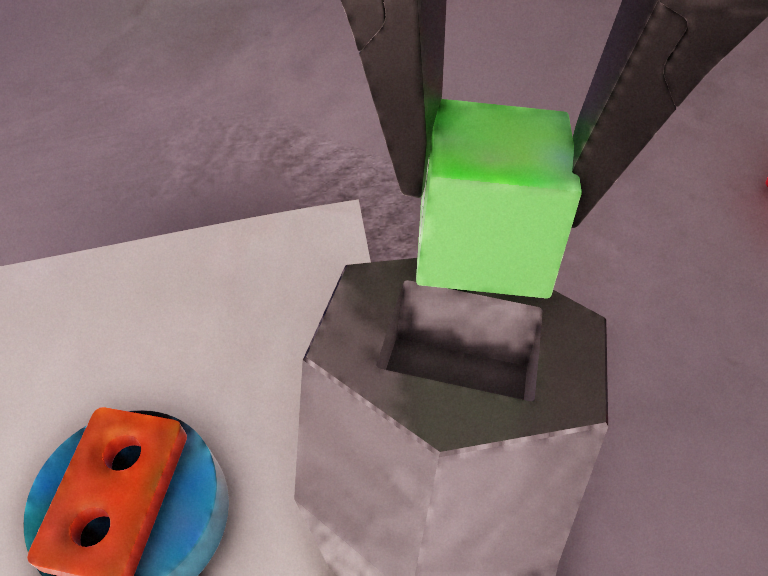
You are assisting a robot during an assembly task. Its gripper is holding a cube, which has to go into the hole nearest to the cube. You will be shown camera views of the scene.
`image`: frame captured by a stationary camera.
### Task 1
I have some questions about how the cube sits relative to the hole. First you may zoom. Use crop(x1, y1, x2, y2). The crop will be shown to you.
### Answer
crop(280, 80, 720, 520)
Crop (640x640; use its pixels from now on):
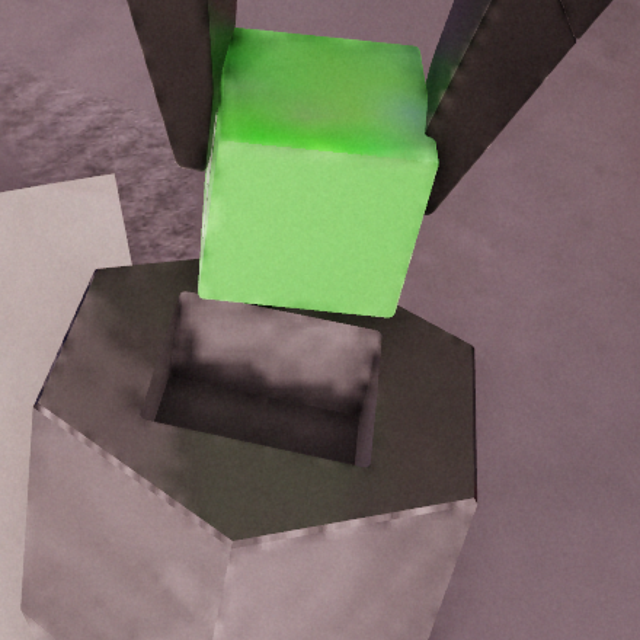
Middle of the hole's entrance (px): x=268, y=372
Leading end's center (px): x=294, y=246
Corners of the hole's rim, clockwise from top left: x=180, y=290, x=382, y=331, x=370, y=468, x=138, y=418
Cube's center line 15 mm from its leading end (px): x=311, y=163
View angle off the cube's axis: 50.0°
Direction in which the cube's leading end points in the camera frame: [-0.07, 0.72, 0.69]
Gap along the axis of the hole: 8 mm
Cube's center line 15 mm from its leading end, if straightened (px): x=312, y=155
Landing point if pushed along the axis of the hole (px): x=284, y=292
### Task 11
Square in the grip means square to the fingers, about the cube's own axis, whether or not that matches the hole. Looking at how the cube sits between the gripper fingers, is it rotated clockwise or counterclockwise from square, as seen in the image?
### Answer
Counterclockwise
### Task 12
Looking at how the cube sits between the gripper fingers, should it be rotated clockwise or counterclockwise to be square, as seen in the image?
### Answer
Clockwise
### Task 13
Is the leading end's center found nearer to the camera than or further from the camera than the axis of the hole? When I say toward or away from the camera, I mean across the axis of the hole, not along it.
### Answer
Further
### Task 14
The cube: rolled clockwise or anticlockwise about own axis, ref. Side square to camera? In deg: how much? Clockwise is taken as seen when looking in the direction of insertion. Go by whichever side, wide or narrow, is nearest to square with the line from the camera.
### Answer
8.3° anticlockwise
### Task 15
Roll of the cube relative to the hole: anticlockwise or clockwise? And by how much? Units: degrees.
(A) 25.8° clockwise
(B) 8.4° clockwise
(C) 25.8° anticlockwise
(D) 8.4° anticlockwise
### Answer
D
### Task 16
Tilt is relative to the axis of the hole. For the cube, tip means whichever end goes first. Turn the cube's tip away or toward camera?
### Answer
toward
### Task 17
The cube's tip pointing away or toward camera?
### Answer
away
